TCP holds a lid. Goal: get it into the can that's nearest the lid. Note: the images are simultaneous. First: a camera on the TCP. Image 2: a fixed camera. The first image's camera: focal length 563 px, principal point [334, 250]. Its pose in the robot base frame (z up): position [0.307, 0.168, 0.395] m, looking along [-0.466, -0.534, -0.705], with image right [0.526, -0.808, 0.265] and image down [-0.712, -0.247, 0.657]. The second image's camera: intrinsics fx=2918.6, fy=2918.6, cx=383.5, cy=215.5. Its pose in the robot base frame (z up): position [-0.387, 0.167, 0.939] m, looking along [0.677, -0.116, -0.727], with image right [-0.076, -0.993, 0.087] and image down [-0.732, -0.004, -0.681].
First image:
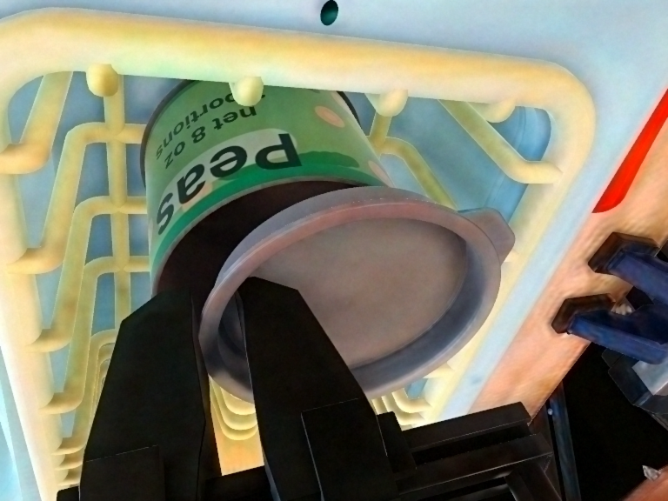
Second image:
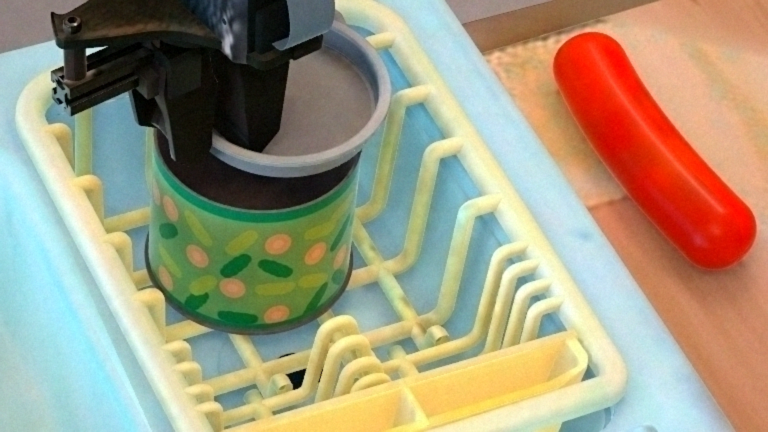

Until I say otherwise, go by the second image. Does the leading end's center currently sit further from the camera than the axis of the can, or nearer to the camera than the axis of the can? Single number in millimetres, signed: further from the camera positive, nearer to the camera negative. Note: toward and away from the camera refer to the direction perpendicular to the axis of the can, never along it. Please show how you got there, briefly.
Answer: The second image: leading end at [281, 107], can at [258, 136]
The first image: leading end at [343, 290], can at [295, 290]
Let g be the gap along the axis, d the offset away from the second image's camera, and s the offset to the right in the second image
s ≈ 6.3 mm
In the second image it looks 9.6 mm out along the axis: 0.7 g + 0.71 d = 9.6
In the first image it looks 3.2 mm out along the axis: 0.74 g - 0.45 d + 0.5 s = 3.2
Solving: g = 5.2 mm, d = 8.4 mm
So: 8.4
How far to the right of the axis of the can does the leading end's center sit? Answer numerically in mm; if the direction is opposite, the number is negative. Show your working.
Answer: Leading end at [281, 107], can at [258, 136]
Gap along the axis ≈ 5.2 mm
Pushed straight in, it lands at [280, 119]
Its miss has a component of 20.6 px to the right
Scale that way ≈ 3.28 px/mm
Offset = 20.6 / 3.28 = 6.3 mm
So: 6.3
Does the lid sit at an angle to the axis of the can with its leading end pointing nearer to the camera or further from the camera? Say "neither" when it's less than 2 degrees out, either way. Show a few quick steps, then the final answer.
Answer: If it were straight, the lid would be seen about 45° from end-on
It's seen about 44° from end-on
Its tail end leans 45 - 44 = 1° nearer to the camera, so its leading end points further from the camera
So: neither
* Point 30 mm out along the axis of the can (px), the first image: [329, 399]
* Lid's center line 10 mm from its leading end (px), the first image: [356, 324]
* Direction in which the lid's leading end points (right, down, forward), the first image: [-0.25, -0.68, 0.69]
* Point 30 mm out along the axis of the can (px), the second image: [263, 66]
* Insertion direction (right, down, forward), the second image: [-0.09, 0.68, 0.73]
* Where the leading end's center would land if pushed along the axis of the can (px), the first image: [337, 274]
